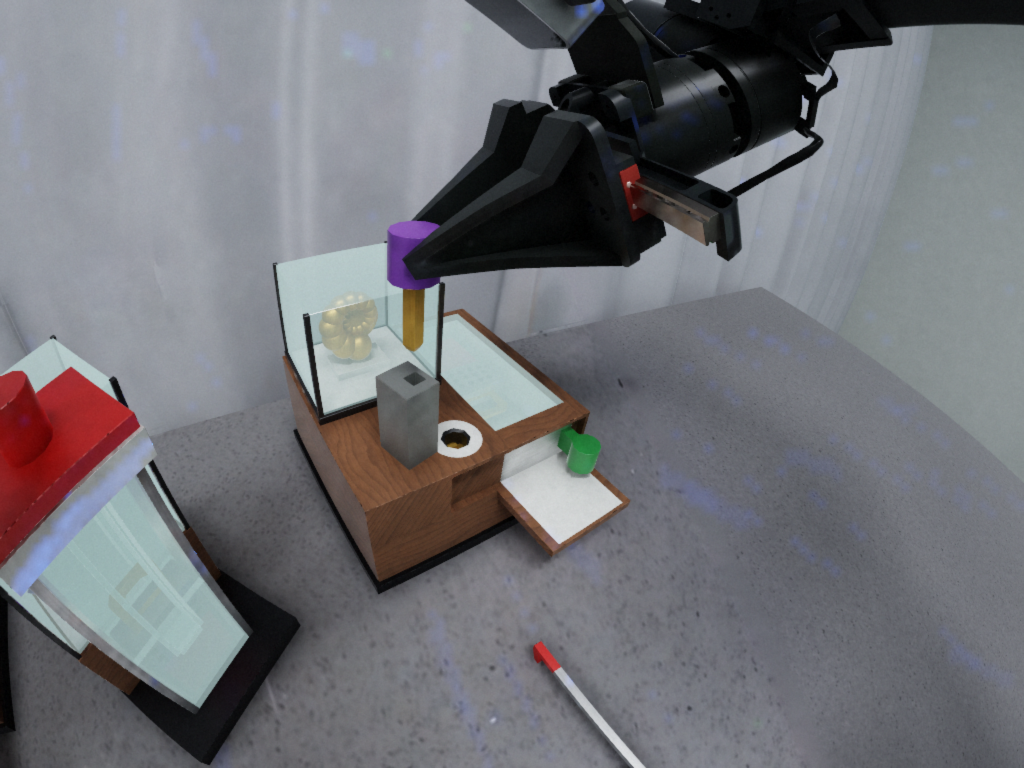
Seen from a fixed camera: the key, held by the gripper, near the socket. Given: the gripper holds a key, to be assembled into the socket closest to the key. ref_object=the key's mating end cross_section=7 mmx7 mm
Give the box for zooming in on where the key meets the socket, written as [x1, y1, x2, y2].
[330, 270, 480, 420]
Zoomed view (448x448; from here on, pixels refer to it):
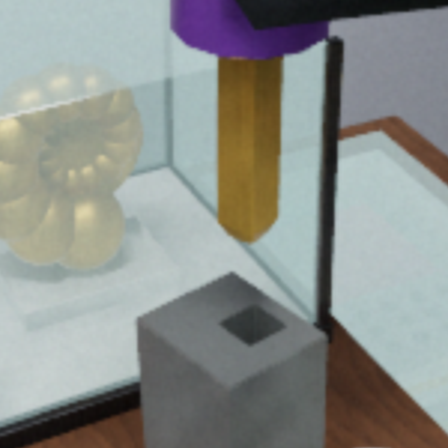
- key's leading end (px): (247, 235)
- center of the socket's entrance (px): (252, 324)
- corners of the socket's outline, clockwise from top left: (216, 323), (255, 303), (288, 326), (249, 346)
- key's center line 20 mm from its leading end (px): (249, 119)
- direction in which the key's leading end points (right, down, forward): [-0.12, 0.79, 0.59]
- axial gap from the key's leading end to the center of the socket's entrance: 17.0 mm
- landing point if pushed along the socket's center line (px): (248, 324)
